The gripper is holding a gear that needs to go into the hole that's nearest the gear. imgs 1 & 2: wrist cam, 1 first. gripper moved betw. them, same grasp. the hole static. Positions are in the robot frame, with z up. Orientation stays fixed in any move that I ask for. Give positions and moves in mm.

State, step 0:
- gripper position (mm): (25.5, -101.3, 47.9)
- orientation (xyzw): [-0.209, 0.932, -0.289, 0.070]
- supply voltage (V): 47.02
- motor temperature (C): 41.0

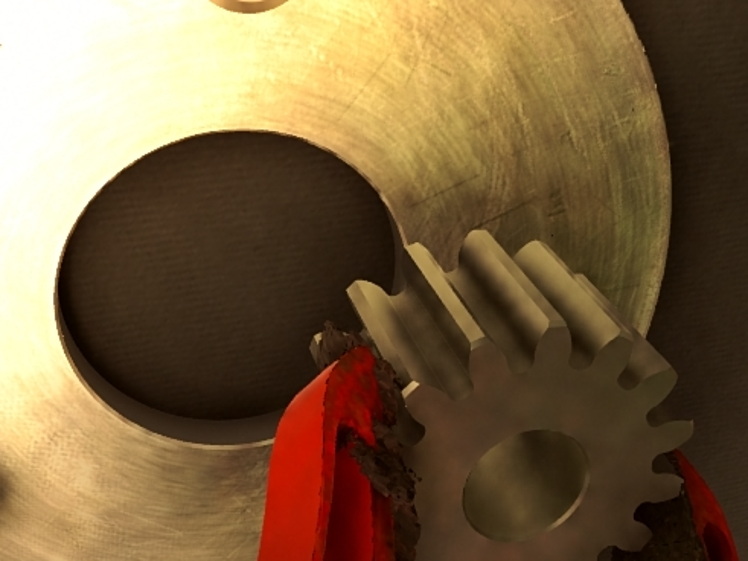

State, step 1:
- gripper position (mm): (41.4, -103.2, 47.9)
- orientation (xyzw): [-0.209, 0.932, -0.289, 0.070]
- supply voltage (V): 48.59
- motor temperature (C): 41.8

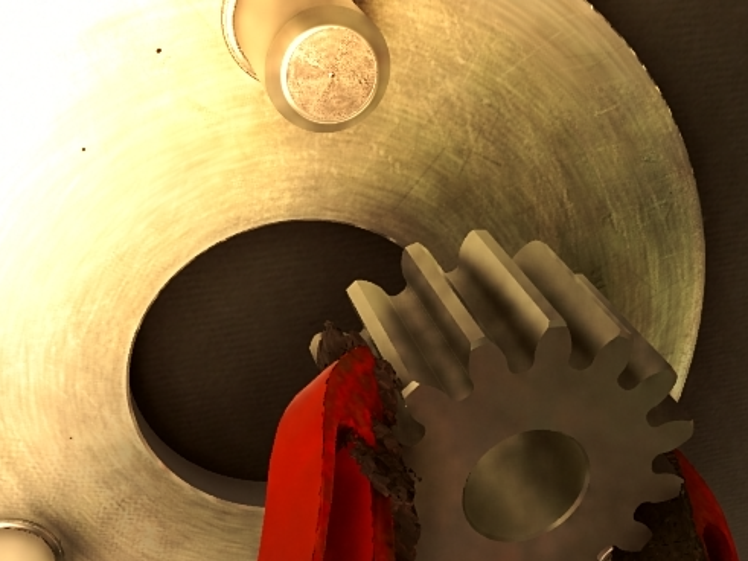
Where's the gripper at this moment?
(41.4, -103.2, 47.9)
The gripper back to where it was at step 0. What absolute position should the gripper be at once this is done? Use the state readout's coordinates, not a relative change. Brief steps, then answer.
Now at (41.4, -103.2, 47.9)
Move by (-15.9, 1.9, 0.0)
x: 41.4 - 15.9 = 25.5
y: -103.2 + 1.9 = -101.3
z: 47.9 + 0.0 = 47.9
Final answer: (25.5, -101.3, 47.9)
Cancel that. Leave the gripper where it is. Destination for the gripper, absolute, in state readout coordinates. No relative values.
(41.4, -103.2, 47.9)
